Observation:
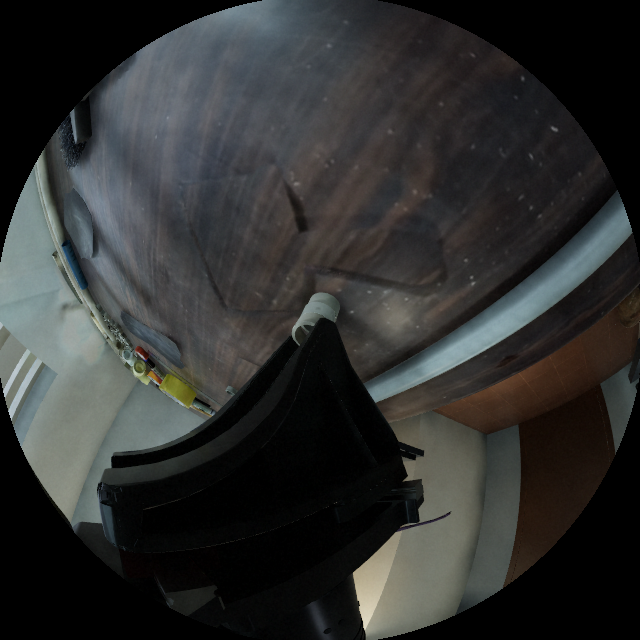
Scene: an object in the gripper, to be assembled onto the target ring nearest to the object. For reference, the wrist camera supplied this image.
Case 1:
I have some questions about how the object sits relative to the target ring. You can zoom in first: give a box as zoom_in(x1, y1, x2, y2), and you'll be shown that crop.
zoom_in(260, 290, 360, 390)
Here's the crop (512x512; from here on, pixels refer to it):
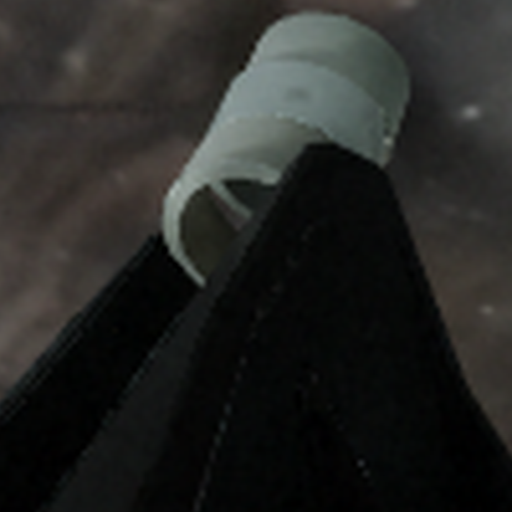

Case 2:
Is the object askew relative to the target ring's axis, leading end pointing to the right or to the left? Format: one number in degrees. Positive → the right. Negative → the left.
4

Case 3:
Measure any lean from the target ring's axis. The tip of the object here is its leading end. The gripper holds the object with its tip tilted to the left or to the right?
The tip is tilted to the right.

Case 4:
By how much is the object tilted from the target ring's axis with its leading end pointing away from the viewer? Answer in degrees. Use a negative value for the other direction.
13

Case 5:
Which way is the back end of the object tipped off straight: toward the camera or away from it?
The back end is tipped toward the camera.

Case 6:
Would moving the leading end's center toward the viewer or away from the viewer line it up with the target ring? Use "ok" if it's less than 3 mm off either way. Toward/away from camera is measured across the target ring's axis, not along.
ok

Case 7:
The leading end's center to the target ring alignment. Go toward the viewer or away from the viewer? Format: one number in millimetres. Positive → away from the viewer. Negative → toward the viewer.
2.1

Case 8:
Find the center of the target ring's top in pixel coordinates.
(282, 178)

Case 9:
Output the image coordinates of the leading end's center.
(279, 191)

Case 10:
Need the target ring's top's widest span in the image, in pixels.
176 px

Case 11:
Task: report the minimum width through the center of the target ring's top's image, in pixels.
112 px

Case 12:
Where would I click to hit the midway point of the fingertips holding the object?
(214, 186)

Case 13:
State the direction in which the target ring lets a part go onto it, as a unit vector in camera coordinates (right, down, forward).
[0.28, -0.70, 0.66]

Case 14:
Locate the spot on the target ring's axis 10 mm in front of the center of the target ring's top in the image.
(257, 240)

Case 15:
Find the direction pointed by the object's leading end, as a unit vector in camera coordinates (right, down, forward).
[0.27, -0.52, 0.81]

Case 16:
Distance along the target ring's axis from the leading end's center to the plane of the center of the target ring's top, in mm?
3.8 mm

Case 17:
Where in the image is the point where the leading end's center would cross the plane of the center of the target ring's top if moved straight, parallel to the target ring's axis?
(288, 168)

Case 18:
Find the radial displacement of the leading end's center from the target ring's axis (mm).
2.1 mm
